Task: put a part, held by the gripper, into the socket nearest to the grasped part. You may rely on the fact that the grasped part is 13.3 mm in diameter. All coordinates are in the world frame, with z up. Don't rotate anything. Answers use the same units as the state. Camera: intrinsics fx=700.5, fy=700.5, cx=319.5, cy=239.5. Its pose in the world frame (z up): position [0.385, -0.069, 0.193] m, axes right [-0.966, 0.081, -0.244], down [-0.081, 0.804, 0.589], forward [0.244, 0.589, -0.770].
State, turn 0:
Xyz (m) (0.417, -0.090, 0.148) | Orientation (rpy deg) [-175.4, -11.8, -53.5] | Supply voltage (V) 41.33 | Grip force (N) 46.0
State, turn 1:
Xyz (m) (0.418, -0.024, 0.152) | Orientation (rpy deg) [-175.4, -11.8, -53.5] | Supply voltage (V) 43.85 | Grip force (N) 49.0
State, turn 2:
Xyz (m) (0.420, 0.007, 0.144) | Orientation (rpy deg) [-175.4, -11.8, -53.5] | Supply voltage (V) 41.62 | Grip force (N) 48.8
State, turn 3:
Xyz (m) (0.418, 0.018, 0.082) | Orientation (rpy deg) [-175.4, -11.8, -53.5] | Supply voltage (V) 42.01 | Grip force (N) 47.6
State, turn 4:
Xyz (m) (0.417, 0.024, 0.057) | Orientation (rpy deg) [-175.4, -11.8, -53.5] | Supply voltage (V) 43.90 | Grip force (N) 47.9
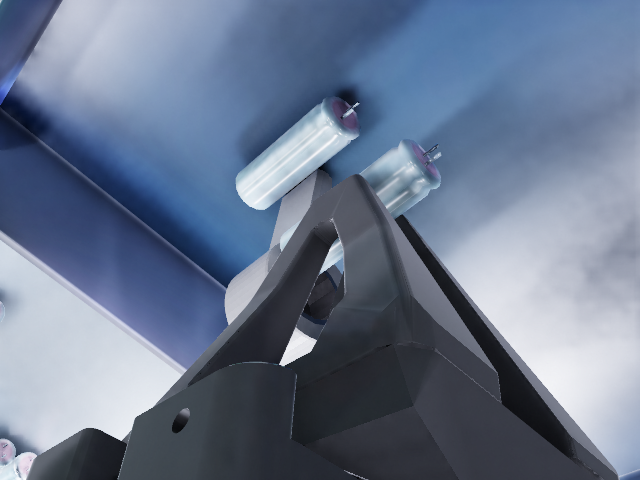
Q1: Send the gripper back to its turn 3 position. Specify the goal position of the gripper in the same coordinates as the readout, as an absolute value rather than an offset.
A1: (0.418, 0.018, 0.082)

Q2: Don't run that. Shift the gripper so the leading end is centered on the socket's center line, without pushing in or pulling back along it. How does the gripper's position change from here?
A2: (-0.006, 0.006, 0.003)
